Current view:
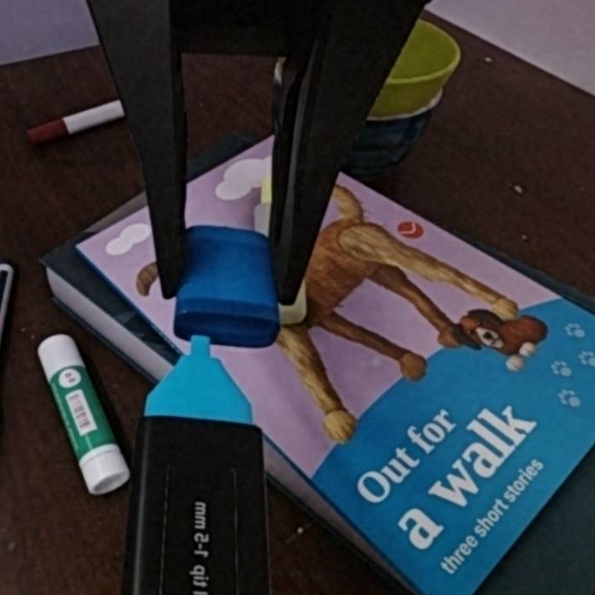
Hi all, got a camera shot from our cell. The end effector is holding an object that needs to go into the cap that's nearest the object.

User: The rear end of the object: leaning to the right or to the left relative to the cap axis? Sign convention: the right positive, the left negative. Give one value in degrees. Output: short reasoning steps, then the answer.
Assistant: Leading end at [200, 335]
50 mm back along its center line: [195, 554]
If it were straight, that would be at [195, 554]
The difference has a component of 0.2 px to the left
At about 5.37 px/mm, that's 0.2 / 5.37 = 0.0 mm
Its rear end leans asin(0.0 / 50) = 0° that way
So: 0

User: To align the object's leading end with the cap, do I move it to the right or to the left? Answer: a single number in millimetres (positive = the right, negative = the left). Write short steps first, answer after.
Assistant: Leading end at [200, 335], cap at [226, 330]
Gap along the axis ≈ 3.1 mm
Pushed straight in, it lands at [200, 325]
Its miss has a component of 25.7 px to the left
Scale that way ≈ 4.0 px/mm
Offset = 25.7 / 4.0 = 6.4 mm
So: 6.4

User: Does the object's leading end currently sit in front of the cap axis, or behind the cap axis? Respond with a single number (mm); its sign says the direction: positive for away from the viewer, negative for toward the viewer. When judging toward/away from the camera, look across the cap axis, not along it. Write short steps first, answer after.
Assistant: Leading end at [200, 335], cap at [226, 330]
Gap along the axis ≈ 3.1 mm
Pushed straight in, it lands at [200, 325]
Its miss has a component of 5.0 px toward the viewer
Scale that way ≈ 2.38 px/mm
Offset = 5.0 / 2.38 = 2.1 mm
So: -2.1

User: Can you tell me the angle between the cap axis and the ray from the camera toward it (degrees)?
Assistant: 54

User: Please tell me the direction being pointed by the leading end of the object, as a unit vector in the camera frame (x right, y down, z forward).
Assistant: [0.04, -0.82, 0.58]
